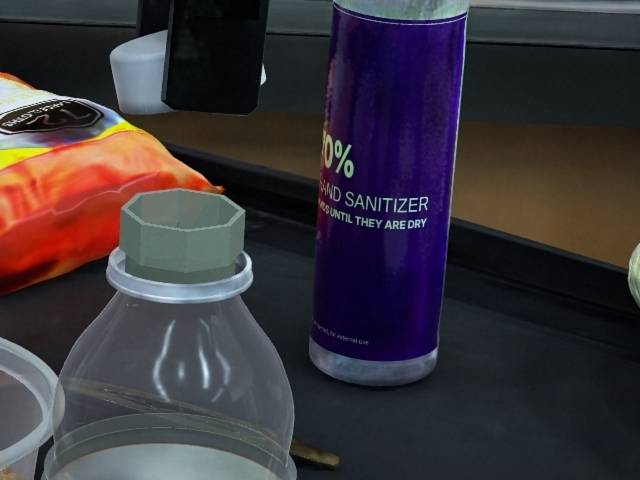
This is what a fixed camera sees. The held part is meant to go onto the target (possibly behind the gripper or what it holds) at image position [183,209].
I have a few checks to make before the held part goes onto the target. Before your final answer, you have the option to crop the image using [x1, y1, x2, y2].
[40, 50, 310, 320]
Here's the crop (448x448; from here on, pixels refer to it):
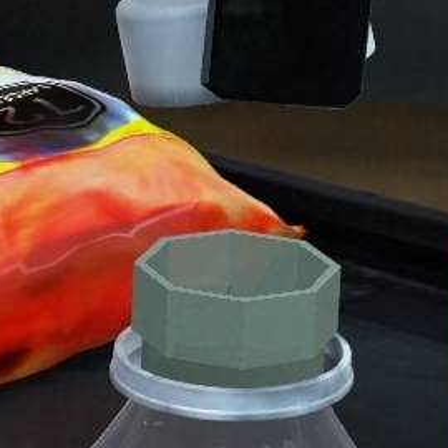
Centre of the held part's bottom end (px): (254, 74)

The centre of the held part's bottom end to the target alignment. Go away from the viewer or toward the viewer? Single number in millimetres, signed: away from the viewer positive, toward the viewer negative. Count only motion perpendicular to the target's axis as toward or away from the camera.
-1
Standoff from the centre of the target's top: 28 mm
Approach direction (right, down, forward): [-0.06, 0.93, 0.35]
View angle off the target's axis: 70 degrees

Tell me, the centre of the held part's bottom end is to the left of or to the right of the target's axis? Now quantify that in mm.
Right, 1 mm

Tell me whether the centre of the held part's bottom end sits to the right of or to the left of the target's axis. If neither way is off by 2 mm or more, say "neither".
neither
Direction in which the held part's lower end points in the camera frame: [0.20, 0.95, 0.25]

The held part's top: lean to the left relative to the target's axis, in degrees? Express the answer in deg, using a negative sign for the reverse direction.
15

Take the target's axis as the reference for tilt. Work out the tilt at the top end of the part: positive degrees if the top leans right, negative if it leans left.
-15°

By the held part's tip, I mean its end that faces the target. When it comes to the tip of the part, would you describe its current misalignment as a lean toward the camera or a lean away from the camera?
Toward

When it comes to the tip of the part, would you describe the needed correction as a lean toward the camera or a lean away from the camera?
Away
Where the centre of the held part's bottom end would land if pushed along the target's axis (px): (245, 261)
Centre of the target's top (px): (238, 264)
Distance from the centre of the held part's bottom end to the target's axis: 2 mm
